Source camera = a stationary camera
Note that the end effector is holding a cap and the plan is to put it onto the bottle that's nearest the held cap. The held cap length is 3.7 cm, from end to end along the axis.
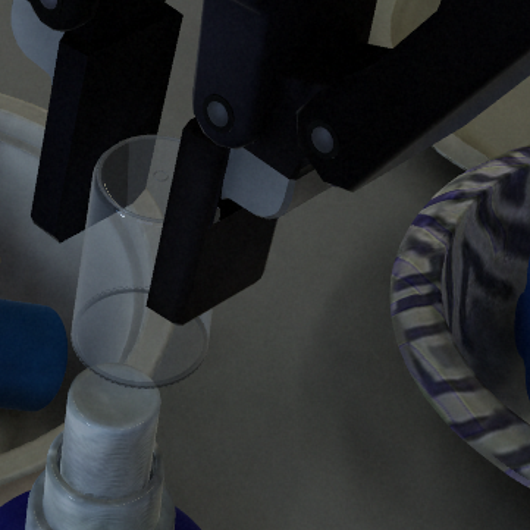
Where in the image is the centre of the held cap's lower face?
[139, 338]

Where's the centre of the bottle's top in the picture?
[114, 394]

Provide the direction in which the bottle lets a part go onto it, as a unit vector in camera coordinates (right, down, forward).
[-0.05, 0.68, 0.73]

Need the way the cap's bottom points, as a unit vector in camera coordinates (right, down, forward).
[-0.06, 0.67, 0.74]

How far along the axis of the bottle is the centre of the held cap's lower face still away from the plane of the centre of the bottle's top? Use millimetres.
14.8 mm

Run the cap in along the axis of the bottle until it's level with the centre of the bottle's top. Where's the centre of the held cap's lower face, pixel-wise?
[132, 397]

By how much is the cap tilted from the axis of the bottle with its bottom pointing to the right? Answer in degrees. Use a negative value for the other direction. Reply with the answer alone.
-1

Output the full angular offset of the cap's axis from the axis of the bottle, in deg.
1
